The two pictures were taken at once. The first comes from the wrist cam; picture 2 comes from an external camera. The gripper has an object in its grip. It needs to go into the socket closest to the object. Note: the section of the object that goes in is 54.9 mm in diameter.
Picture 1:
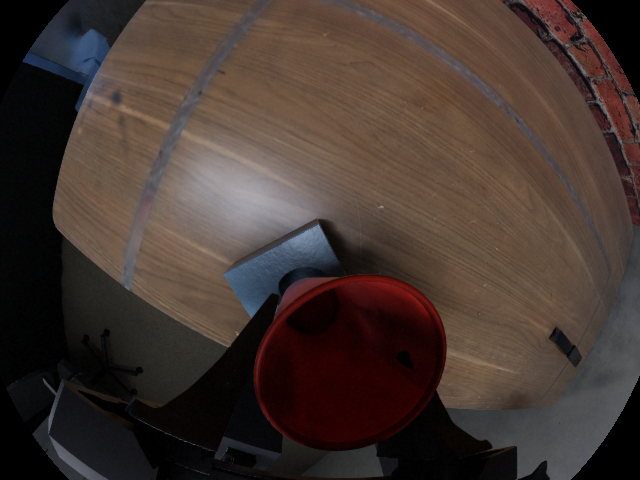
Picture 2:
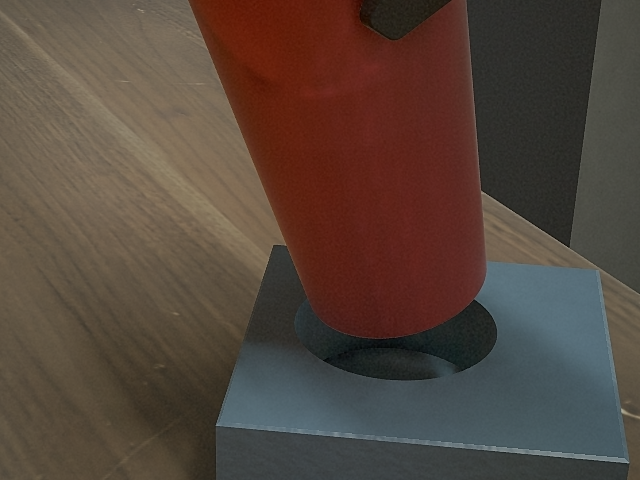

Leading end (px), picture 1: [309, 305]
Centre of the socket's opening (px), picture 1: [306, 296]
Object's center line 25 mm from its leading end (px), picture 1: [314, 311]
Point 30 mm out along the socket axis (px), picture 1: [306, 311]
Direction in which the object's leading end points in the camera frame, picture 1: [-0.17, 0.07, 0.98]
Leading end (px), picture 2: [397, 279]
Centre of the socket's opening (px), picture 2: [395, 324]
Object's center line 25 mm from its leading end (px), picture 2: [380, 208]
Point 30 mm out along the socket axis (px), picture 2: [401, 229]
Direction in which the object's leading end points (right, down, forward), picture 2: [0.21, 0.79, 0.57]
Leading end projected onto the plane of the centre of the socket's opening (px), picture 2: [394, 315]
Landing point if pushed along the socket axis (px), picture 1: [309, 300]
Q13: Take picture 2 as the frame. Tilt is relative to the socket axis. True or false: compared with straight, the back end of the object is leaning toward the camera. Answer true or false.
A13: true
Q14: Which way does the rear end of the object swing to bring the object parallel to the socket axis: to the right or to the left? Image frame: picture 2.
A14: Right
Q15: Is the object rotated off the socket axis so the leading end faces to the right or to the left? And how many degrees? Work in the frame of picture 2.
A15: 13.2 degrees right
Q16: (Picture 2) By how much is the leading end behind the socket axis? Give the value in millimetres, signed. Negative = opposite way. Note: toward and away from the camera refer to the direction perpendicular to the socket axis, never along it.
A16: 5.0
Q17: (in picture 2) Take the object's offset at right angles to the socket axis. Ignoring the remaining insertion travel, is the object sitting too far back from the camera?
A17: Yes.
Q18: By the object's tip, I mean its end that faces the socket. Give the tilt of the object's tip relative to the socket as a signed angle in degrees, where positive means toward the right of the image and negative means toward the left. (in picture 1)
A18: -7.0°
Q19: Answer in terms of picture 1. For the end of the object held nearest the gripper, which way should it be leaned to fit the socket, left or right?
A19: left
